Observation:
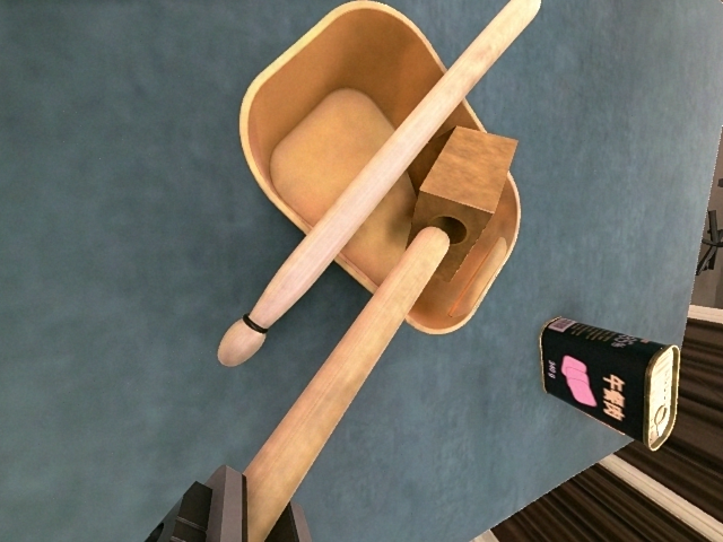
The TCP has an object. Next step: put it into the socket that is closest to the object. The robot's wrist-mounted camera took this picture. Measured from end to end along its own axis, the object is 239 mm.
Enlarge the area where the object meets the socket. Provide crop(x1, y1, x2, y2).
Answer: crop(370, 200, 530, 360)
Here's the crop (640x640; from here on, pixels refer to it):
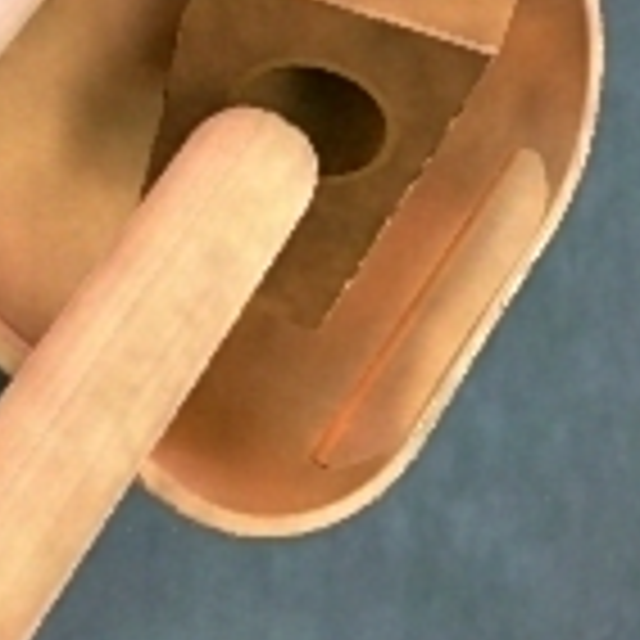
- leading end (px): (265, 145)
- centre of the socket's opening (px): (308, 124)
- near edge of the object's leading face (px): (282, 106)
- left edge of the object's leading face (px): (212, 120)
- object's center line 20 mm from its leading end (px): (185, 262)
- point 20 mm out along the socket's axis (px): (251, 251)
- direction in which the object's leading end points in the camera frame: [0.57, -0.70, 0.42]
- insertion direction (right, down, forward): [0.47, -0.76, 0.45]
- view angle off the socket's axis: 46 degrees
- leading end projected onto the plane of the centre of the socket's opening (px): (273, 128)

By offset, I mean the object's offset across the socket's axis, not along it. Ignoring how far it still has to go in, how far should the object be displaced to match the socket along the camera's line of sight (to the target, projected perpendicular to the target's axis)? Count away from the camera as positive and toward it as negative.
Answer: -3 mm

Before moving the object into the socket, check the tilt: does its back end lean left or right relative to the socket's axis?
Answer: left

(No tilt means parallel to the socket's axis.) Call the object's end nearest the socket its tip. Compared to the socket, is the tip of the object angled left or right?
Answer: Right.
